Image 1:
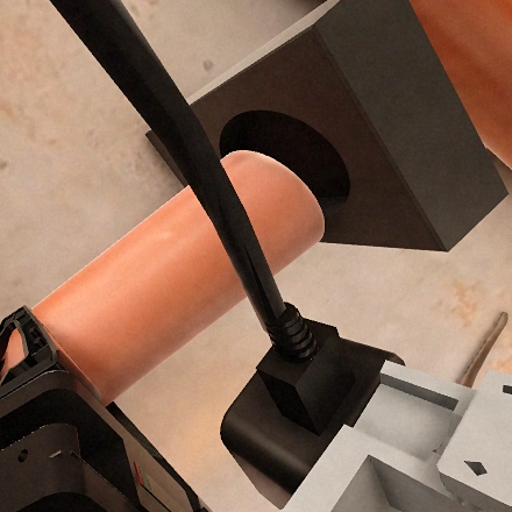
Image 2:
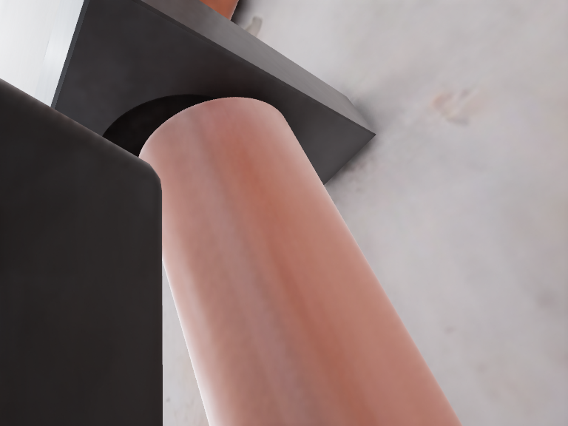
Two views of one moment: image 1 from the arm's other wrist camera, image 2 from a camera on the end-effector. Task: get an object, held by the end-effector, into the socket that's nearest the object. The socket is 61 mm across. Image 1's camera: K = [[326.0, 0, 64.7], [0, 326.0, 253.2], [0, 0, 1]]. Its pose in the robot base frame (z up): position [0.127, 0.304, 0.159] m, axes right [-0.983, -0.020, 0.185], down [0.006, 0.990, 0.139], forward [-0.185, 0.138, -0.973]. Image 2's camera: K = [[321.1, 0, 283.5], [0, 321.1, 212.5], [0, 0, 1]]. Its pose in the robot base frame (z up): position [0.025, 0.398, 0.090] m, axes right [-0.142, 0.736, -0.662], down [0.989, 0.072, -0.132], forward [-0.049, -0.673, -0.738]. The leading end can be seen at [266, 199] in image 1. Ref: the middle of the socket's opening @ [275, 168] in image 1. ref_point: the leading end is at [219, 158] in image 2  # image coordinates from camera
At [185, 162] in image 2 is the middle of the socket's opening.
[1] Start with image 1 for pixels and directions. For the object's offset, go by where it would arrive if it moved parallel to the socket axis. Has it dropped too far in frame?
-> Yes
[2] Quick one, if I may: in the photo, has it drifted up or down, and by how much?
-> Down, 8 mm
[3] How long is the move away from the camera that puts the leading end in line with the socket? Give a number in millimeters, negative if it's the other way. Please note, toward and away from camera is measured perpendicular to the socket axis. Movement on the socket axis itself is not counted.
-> -11
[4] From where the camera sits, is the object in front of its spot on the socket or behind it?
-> behind
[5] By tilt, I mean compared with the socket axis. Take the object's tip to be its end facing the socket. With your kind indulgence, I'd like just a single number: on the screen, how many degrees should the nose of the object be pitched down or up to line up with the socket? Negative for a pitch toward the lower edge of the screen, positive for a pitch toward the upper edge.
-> +4°
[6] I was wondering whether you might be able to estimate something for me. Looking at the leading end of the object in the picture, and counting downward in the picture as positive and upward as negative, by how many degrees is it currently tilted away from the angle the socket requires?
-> +4°
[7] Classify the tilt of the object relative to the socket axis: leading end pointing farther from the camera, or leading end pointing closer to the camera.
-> Closer
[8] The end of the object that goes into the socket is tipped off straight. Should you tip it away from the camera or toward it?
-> away
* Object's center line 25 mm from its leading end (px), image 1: [225, 231]
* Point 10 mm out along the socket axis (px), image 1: [259, 183]
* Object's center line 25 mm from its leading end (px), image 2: [242, 213]
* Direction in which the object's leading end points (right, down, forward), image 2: [-0.40, -0.82, 0.41]
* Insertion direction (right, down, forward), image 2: [-0.38, -0.79, 0.48]
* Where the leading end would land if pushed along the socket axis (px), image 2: [213, 145]
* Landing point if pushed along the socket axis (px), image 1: [277, 189]
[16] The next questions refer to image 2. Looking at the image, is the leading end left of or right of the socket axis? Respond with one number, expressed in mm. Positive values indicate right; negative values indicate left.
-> 12
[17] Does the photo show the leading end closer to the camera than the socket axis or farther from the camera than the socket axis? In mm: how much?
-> 4 mm closer
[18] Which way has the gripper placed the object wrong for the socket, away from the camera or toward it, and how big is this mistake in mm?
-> Toward the camera, 4 mm.
